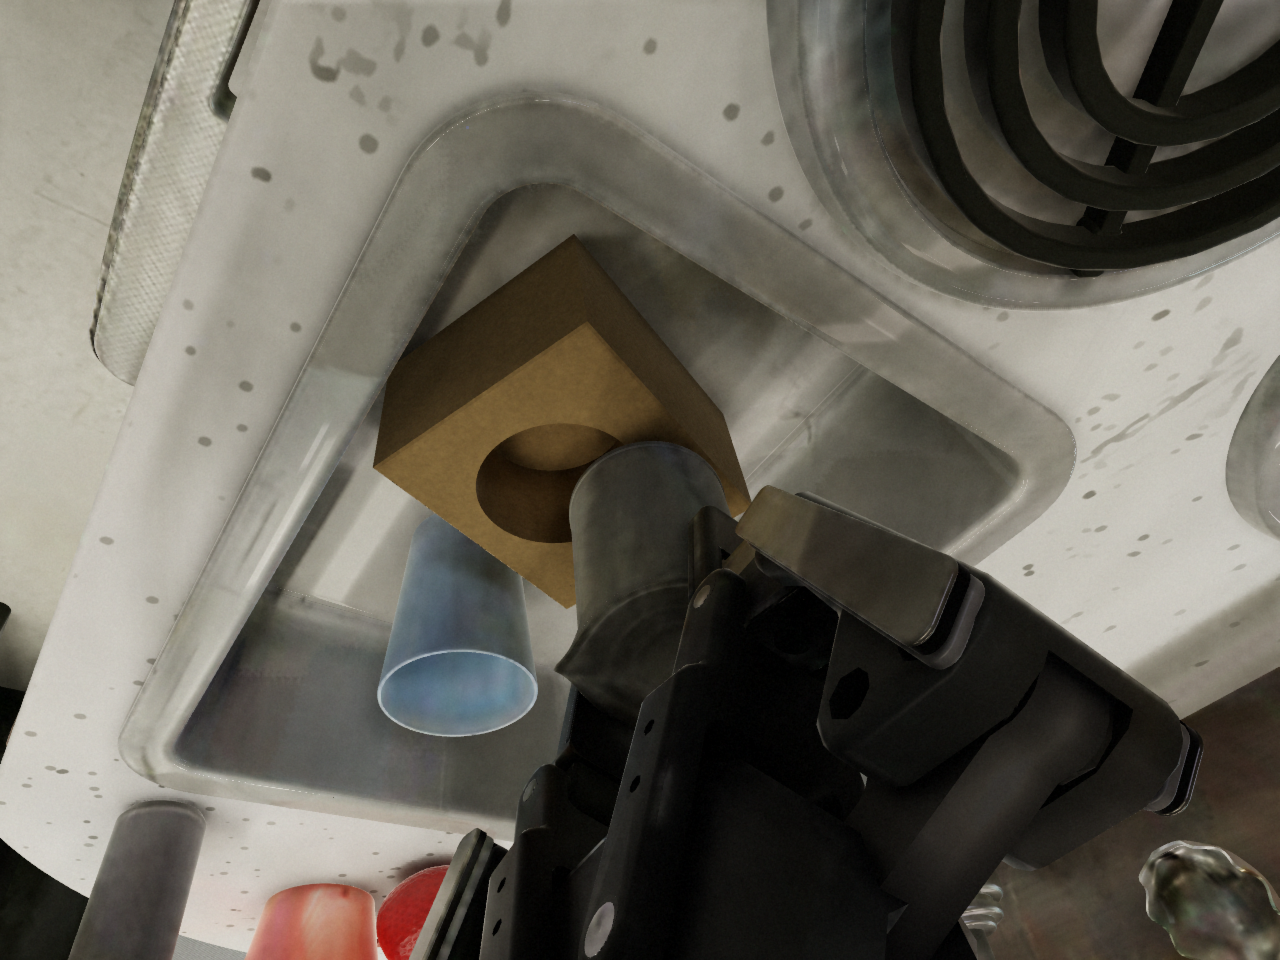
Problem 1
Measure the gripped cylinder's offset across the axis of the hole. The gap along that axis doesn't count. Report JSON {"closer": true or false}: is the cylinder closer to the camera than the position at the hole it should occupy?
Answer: {"closer": false}

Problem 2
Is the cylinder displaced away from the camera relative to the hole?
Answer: Yes

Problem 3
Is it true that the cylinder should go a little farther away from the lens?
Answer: No

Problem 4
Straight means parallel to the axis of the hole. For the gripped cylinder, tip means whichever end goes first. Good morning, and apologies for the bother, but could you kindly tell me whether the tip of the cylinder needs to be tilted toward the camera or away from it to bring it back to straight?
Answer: Toward

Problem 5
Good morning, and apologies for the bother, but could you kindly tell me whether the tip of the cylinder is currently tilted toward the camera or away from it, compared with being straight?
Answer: Away

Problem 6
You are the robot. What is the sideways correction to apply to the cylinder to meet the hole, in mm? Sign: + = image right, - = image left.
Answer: -23.4 mm

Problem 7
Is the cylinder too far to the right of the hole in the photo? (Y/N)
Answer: Y
